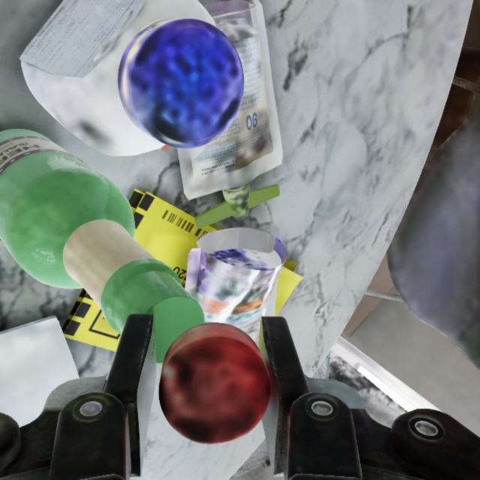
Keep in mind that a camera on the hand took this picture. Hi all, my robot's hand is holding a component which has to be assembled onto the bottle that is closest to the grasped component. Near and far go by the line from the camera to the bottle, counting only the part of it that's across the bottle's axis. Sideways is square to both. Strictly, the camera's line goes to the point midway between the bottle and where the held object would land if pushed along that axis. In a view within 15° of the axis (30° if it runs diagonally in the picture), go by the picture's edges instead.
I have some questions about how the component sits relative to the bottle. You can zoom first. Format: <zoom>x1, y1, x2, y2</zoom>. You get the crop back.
<zoom>100, 200, 340, 440</zoom>
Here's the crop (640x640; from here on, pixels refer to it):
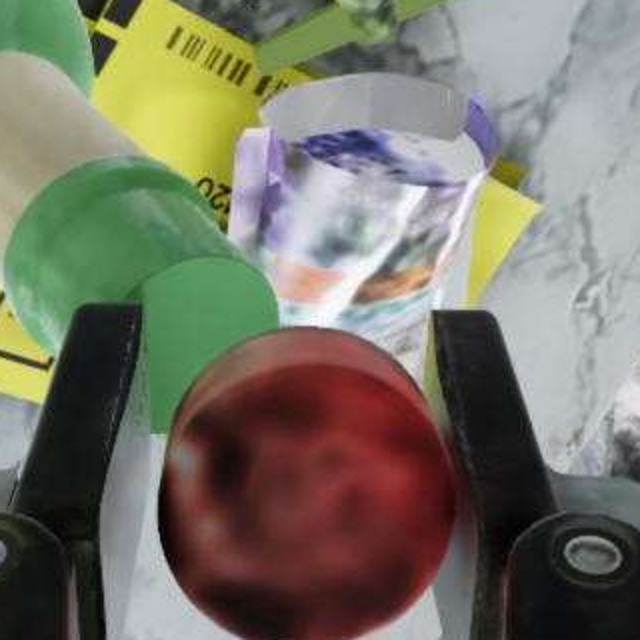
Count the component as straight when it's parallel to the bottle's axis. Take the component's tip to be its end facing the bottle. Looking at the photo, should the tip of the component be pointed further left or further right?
It should be pointed further left.
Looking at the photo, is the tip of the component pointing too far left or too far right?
It's pointing too far right.
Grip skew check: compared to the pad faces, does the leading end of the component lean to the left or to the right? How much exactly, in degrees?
2.2 degrees left
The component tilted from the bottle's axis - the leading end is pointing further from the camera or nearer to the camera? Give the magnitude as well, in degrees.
28.1 degrees further
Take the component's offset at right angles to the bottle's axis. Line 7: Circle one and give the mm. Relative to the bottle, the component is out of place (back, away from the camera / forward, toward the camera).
Forward, toward the camera, 2.9 mm
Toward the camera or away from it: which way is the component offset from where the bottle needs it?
Toward
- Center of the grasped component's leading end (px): [302, 458]
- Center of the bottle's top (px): [191, 347]
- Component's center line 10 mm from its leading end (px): [309, 502]
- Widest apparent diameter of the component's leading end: 275 px
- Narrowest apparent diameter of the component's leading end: 260 px
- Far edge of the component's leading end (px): [376, 564]
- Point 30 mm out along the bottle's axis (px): [334, 515]
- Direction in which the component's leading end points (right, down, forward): [-0.11, -0.12, 0.99]
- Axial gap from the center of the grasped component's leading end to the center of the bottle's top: 25.1 mm
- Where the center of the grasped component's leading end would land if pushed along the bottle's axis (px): [186, 324]
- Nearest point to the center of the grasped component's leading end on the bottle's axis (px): [307, 483]
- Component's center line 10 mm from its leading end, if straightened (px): [359, 523]
